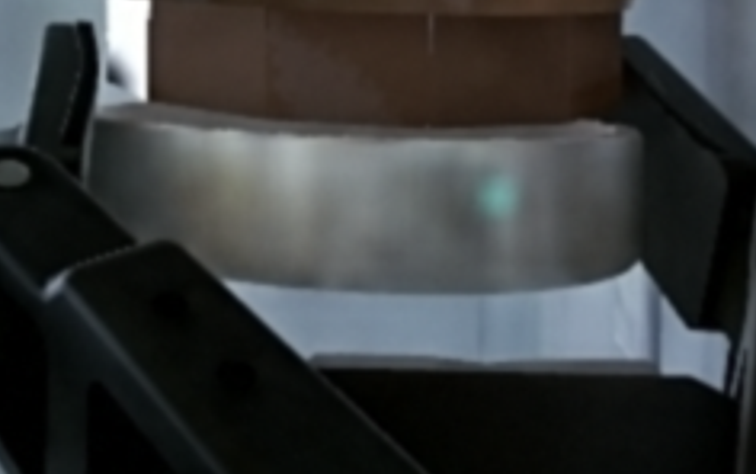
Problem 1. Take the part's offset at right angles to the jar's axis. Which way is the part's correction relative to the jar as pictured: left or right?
Right
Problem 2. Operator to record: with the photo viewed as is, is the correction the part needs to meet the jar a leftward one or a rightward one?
Rightward
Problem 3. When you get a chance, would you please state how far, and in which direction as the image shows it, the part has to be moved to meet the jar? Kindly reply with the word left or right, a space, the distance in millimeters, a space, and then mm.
right 0.9 mm
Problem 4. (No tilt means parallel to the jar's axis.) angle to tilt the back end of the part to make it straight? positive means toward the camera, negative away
-5°
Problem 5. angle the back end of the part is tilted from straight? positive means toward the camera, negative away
+5°
